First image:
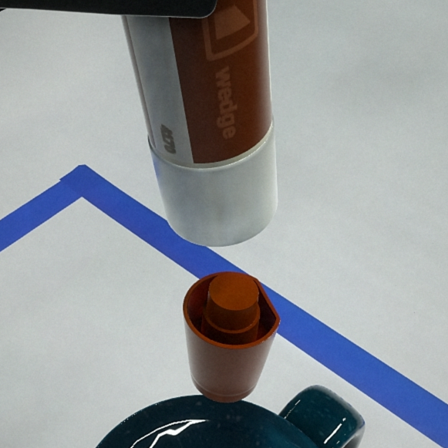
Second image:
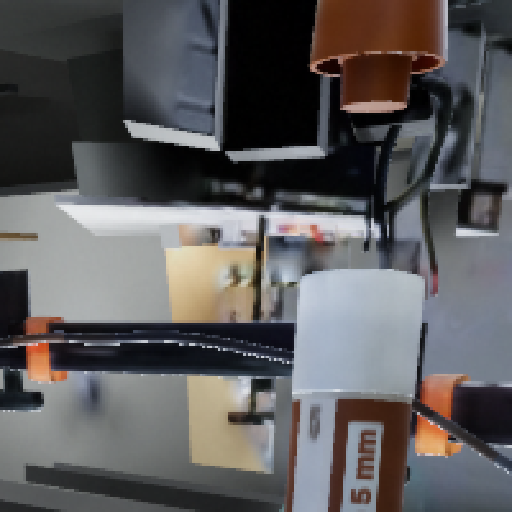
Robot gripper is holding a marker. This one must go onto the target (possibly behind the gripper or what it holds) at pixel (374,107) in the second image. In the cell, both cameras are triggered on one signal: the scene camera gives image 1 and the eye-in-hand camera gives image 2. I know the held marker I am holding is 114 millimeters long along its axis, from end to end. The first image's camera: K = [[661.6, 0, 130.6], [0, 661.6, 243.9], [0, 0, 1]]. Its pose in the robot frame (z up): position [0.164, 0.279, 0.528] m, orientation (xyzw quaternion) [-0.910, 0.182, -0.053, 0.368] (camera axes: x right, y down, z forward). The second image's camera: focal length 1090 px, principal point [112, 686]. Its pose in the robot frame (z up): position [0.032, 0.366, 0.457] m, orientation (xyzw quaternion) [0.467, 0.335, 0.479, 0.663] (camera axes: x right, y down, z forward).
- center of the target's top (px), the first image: [233, 290]
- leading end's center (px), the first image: [220, 204]
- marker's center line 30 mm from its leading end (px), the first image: [197, 42]
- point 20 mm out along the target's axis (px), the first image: [242, 212]
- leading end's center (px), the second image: [361, 280]
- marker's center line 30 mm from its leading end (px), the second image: [344, 489]
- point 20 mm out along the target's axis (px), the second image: [363, 258]
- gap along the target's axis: 23.0 mm
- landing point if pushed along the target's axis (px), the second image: [374, 102]
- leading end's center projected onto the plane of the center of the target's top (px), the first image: [213, 295]
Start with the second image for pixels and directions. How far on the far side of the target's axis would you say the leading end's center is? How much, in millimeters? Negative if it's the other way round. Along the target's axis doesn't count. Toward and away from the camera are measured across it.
-4.0
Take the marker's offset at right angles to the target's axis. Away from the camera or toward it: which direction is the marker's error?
Toward the camera.
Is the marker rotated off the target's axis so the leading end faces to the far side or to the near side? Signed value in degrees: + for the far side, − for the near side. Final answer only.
10
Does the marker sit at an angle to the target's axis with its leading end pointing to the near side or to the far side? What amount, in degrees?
far side, 10 deg
